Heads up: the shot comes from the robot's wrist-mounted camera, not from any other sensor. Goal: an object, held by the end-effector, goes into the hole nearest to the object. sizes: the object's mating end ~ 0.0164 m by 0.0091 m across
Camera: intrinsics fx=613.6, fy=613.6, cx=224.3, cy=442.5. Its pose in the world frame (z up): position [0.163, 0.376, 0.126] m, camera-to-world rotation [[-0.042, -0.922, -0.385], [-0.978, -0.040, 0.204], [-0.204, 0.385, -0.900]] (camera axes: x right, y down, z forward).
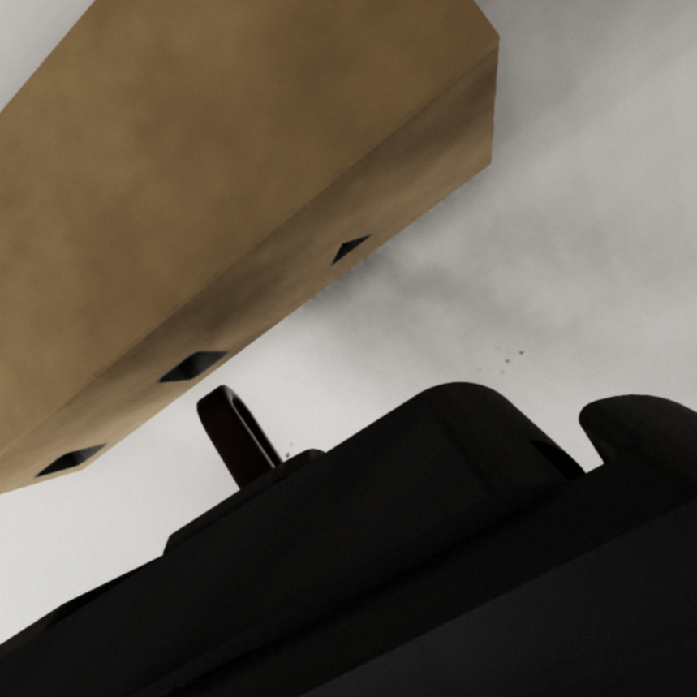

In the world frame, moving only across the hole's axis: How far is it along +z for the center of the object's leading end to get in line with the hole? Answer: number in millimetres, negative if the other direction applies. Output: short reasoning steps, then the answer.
Move right ≈ -0.2 mm, along [0.46, -0.81, -0.36]
Move to the far side ≈ -2.0 mm, along [-0.45, 0.13, -0.89]
z: -0.2 × -0.36 + -2.0 × -0.89 = 1.9 mm
Answer: 1.9
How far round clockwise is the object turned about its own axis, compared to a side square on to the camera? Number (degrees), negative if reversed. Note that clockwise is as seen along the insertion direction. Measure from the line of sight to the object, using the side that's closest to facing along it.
-14
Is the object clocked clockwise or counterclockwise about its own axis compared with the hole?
Clockwise
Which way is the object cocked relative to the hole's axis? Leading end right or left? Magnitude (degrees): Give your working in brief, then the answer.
Leading end at x=210, y=391
10 mm back along its center line: x=234, y=429
If it were straight, that would be at x=234, y=429
The difference has a component of 0.1 px left
At about 4.46 px/mm, that's 0.1 / 4.46 = 0.0 mm
Its tail end leans asin(0.0 / 10) = 0° that way
Answer: 0 degrees
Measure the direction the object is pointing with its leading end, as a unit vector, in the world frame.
[0.76, 0.57, -0.32]
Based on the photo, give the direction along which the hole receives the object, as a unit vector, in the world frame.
[0.77, 0.57, -0.30]
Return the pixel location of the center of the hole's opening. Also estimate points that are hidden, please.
x=194, y=366
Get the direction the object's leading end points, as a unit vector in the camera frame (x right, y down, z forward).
[-0.52, -0.84, 0.11]
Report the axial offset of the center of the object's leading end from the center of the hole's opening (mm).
6.5
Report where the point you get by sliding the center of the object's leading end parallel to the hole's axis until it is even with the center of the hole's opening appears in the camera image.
x=195, y=367
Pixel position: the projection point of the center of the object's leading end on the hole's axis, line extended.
x=209, y=391
